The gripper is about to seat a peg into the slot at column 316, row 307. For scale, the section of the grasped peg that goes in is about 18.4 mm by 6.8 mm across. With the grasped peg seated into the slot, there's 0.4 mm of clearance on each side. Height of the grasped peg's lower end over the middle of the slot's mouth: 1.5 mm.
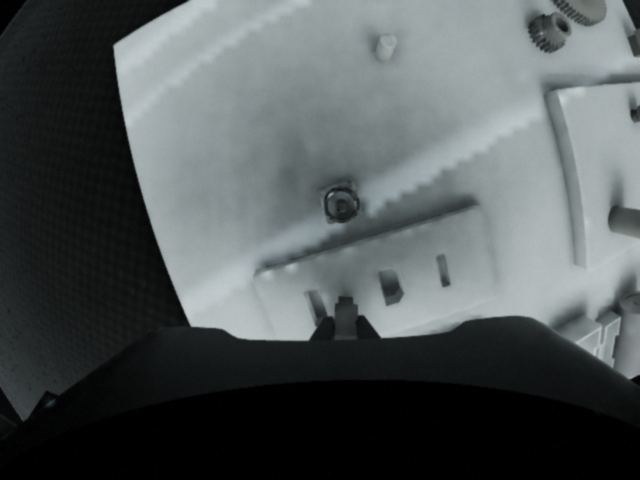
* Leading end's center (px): (343, 313)
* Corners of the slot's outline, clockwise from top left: (303, 291), (318, 287), (330, 323), (315, 327)
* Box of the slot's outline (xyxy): [303, 287, 330, 327]
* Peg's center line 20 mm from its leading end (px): (344, 337)
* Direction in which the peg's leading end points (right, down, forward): [0.05, -0.30, 0.95]
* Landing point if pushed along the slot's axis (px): (343, 312)
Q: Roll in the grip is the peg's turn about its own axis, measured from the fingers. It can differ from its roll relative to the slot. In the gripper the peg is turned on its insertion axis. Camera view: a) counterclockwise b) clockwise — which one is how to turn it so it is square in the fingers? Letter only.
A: a
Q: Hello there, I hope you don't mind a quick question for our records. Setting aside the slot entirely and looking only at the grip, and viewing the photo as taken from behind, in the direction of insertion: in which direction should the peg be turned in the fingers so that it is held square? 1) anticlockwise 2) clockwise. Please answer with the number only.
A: 1
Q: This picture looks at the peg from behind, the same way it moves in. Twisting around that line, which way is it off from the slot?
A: Clockwise.
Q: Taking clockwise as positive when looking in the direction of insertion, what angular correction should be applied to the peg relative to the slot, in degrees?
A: -20.7°
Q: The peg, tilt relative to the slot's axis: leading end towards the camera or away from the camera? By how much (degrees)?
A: Towards, 7.0°
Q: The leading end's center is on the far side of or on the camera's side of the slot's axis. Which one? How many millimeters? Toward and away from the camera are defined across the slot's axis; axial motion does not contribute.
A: Far side, 1.8 mm
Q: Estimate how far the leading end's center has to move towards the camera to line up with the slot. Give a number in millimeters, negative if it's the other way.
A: +1.8
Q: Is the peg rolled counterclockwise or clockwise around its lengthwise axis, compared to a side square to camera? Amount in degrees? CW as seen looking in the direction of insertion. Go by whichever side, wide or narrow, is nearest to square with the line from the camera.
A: Clockwise, 7.1°
